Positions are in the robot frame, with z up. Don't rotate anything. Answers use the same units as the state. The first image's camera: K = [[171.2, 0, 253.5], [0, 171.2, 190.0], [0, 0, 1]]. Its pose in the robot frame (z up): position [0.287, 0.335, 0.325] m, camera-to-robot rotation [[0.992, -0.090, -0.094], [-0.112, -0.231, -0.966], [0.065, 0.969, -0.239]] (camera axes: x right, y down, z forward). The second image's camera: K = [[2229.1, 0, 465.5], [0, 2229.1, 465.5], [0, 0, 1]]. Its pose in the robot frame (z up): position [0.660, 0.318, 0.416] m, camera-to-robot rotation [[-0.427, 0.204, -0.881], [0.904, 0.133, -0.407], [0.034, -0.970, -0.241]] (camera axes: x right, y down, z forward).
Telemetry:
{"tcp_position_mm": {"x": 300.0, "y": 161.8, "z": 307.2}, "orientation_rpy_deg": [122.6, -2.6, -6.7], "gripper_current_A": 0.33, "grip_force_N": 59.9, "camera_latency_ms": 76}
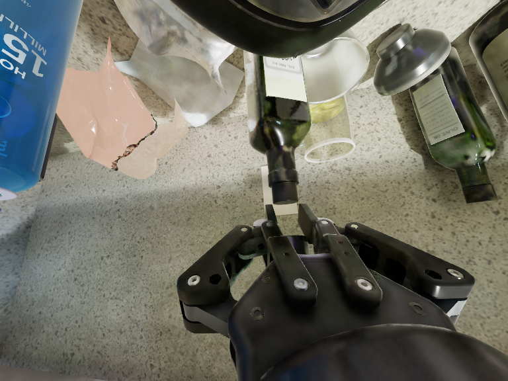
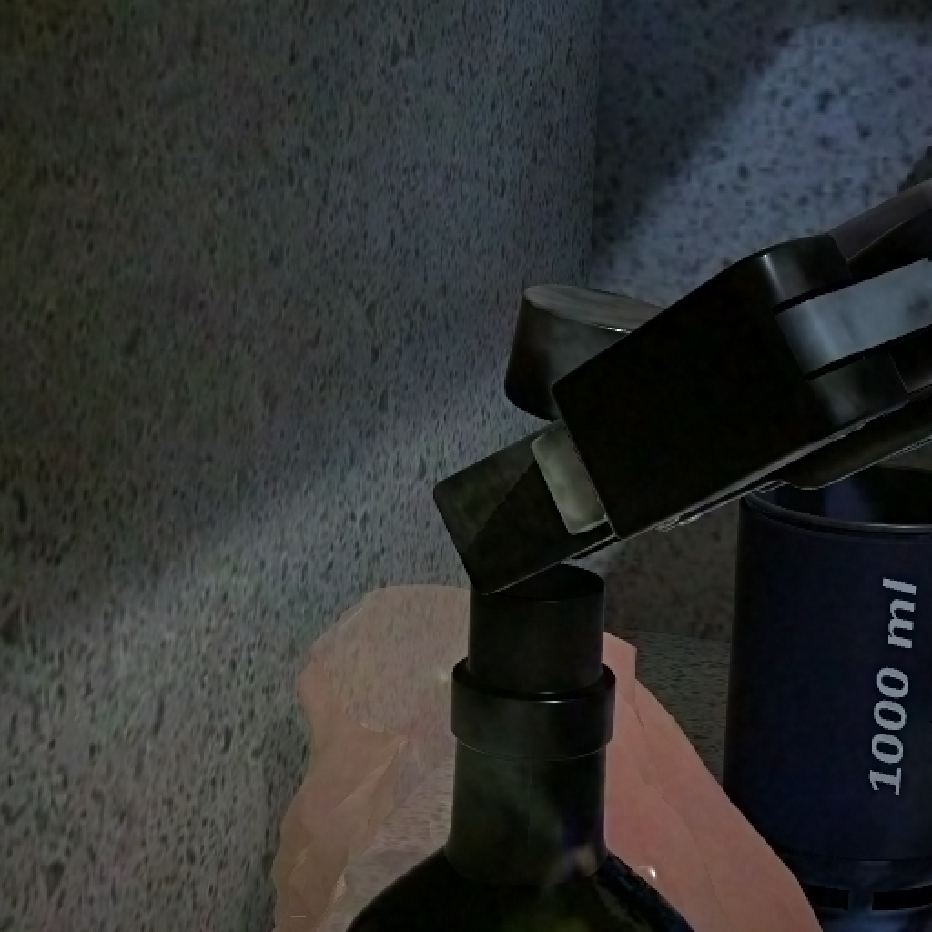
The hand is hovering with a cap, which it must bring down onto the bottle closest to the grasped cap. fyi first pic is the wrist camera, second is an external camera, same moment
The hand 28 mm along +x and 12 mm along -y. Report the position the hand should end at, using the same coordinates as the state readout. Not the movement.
{"x": 328.0, "y": 149.8, "z": 307.2}
